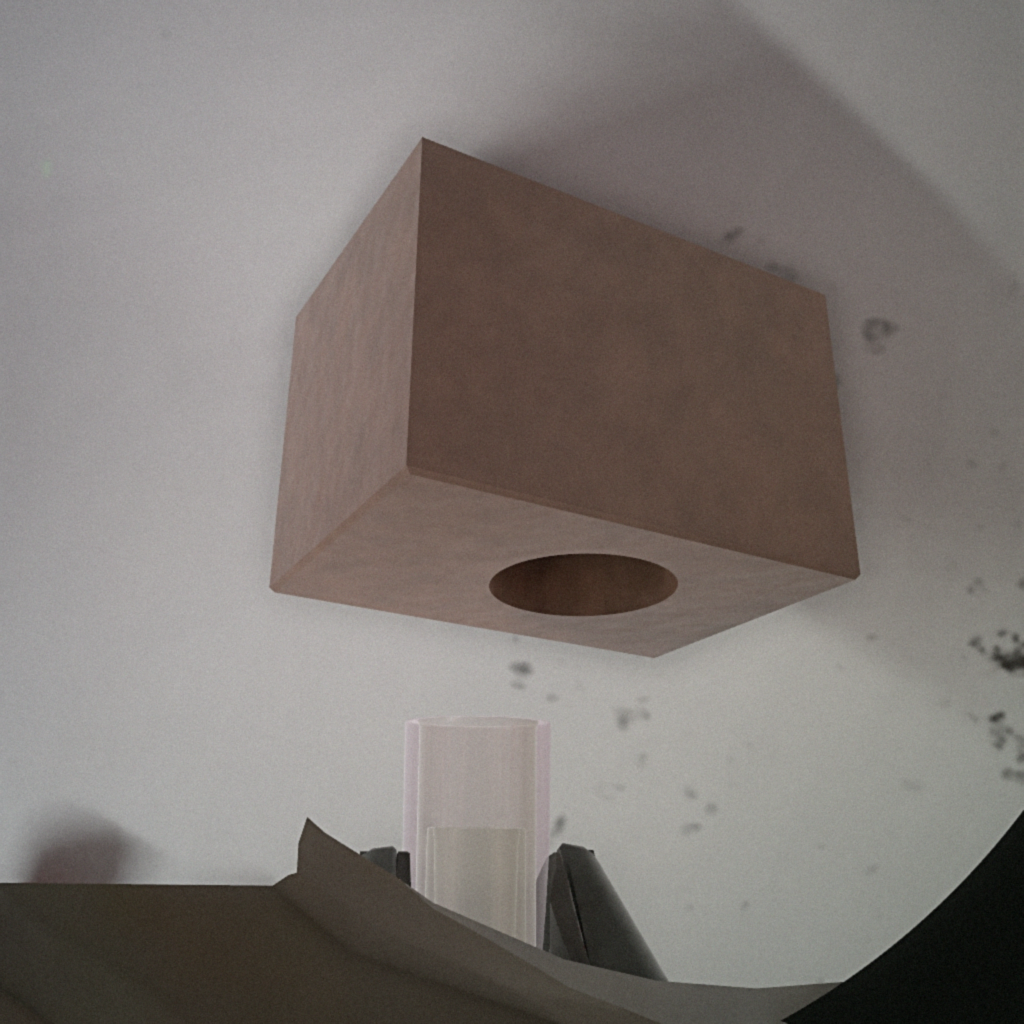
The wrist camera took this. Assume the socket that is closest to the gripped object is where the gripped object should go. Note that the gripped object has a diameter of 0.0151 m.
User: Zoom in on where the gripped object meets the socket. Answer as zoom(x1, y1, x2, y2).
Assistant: zoom(170, 390, 770, 990)
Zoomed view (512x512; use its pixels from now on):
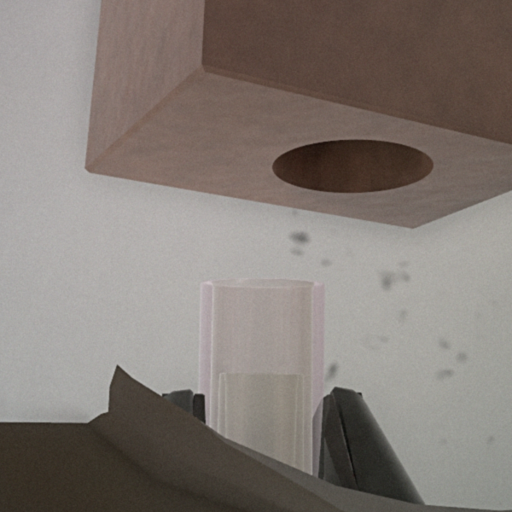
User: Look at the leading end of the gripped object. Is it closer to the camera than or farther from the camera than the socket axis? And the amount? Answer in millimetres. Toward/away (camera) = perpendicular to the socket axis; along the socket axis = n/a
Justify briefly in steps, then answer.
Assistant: Leading end at [262, 282], socket at [352, 168]
Gap along the axis ≈ 15.2 mm
Pushed straight in, it lands at [265, 164]
Its miss has a component of 3.4 px closer to the camera
Scale that way ≈ 2.59 px/mm
Offset = 3.4 / 2.59 = 1.3 mm
=> 1.3 mm closer
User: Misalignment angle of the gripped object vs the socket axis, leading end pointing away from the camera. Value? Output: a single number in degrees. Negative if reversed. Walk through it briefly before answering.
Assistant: Leading end at [262, 282]
10 mm back along its center line: [261, 368]
If it were straight, that would be at [261, 367]
The difference has a component of 1.7 px farther from the camera
At about 1.21 px/mm, that's 1.7 / 1.21 = 1.4 mm
Its rear end leans asin(1.4 / 10) = 8° that way, so its leading end points closer to the camera
=> -8
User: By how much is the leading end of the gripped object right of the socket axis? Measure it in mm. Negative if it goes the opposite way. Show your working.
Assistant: Leading end at [262, 282], socket at [352, 168]
Gap along the axis ≈ 15.2 mm
Pushed straight in, it lands at [265, 164]
Its miss has a component of 87.3 px left
Scale that way ≈ 7.78 px/mm
Offset = 87.3 / 7.78 = 11.2 mm
=> -11.2
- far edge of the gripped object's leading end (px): [265, 287]
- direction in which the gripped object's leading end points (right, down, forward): [0.01, -0.97, 0.26]
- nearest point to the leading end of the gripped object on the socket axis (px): [354, 285]
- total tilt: 8°
